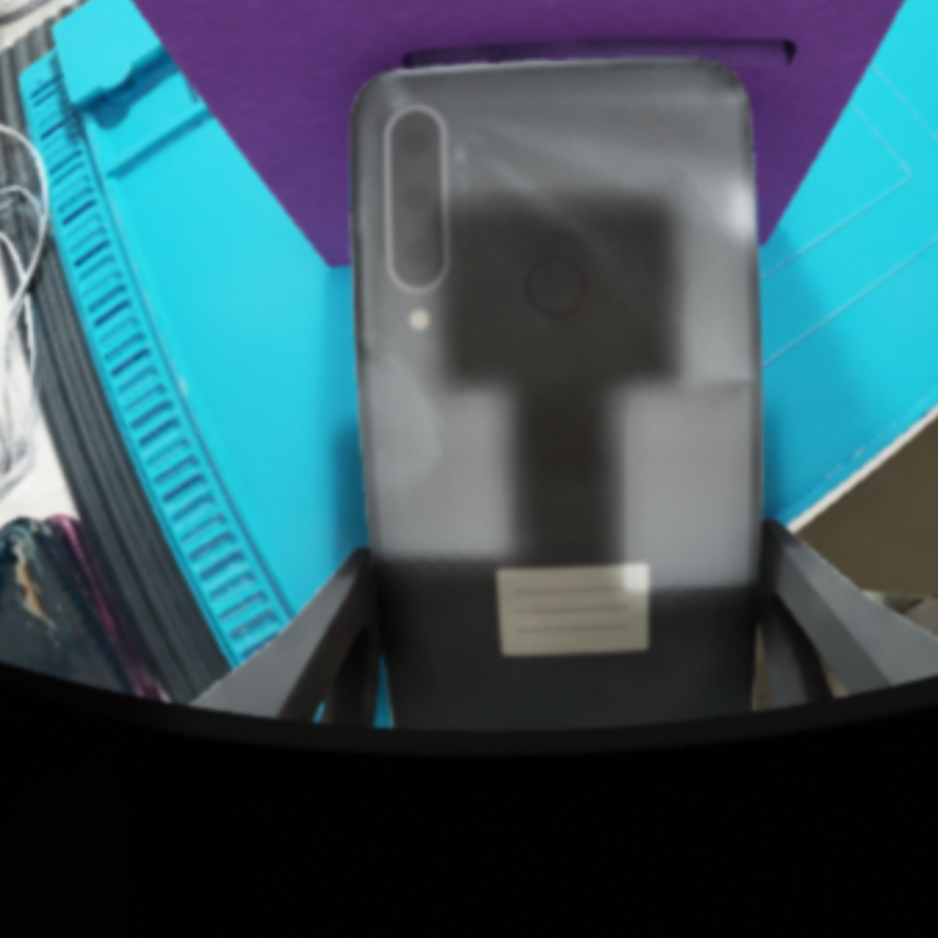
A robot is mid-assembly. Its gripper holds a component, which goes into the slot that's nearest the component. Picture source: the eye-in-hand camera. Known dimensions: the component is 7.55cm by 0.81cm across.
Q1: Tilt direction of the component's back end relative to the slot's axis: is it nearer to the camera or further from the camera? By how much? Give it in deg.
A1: further, 20°
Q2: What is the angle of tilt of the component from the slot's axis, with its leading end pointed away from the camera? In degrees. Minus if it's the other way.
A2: -20
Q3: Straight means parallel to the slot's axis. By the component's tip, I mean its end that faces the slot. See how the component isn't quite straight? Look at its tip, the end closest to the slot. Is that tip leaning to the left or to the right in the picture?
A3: Right
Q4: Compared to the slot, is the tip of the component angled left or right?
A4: Right.
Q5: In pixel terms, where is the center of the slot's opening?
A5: [602, 53]
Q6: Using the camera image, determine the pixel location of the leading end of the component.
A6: [548, 62]
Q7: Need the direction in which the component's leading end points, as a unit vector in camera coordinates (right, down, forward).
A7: [-0.04, -1.00, -0.04]
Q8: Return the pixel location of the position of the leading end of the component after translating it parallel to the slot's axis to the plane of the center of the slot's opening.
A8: [547, 55]
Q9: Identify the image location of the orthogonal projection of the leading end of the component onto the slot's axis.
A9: [603, 60]
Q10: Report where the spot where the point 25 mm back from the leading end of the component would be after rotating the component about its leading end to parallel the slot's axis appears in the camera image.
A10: [554, 176]
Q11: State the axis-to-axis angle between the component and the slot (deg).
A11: 20°
